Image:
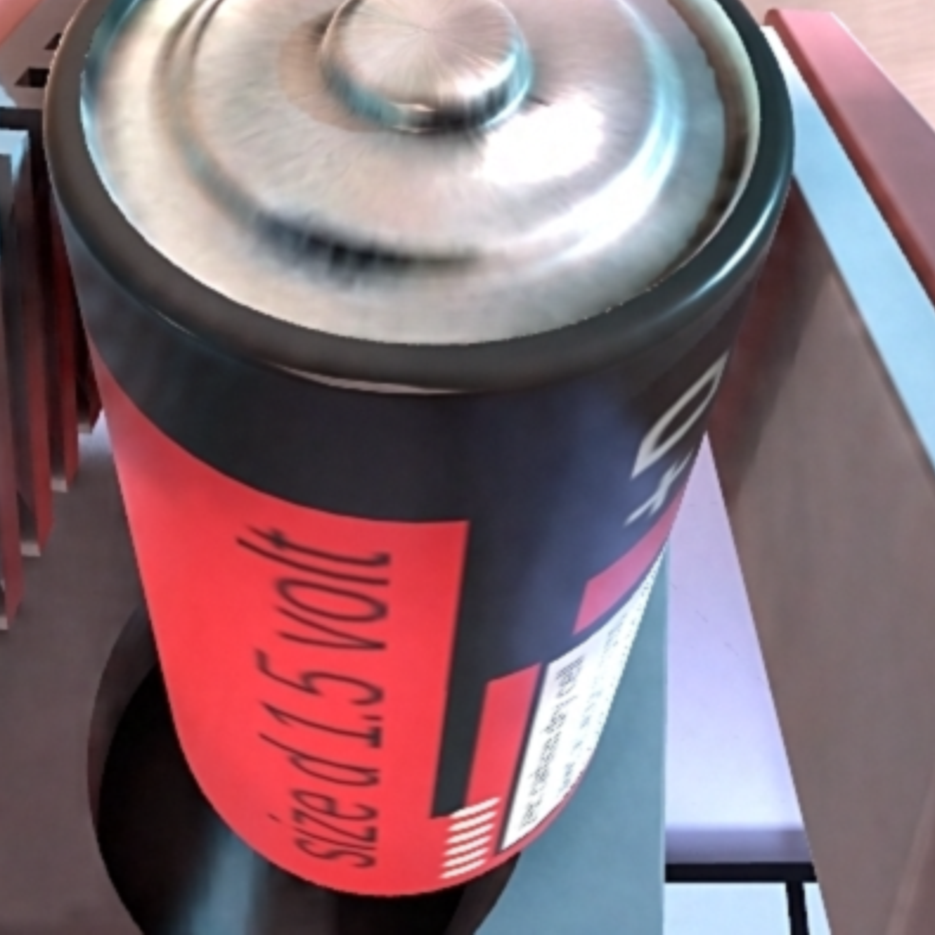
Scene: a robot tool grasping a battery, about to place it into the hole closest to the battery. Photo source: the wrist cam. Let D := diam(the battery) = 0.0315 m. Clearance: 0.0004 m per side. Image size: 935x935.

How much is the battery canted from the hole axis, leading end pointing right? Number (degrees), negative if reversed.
7

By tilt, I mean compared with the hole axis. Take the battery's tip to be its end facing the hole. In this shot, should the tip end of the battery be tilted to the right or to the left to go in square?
It should be tilted to the left.

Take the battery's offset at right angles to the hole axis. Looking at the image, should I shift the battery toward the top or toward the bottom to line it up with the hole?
Shift it toward the bottom of the image.

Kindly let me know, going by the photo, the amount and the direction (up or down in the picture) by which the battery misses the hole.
Up, 5 mm

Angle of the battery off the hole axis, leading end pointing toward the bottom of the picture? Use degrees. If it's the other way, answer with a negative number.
8

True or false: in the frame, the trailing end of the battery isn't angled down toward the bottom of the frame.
True

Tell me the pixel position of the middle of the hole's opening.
(319, 730)

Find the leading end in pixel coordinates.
(390, 642)

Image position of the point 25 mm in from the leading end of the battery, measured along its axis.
(401, 462)

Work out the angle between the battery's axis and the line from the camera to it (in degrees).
23

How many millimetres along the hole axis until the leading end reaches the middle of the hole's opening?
Hard to tell when looking along the axis: probably 0 to 10 mm. A look from the side would help.

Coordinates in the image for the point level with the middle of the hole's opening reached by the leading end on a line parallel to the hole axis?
(382, 659)

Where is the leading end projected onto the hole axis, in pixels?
(325, 715)

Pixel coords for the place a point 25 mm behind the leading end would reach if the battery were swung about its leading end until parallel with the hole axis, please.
(451, 519)
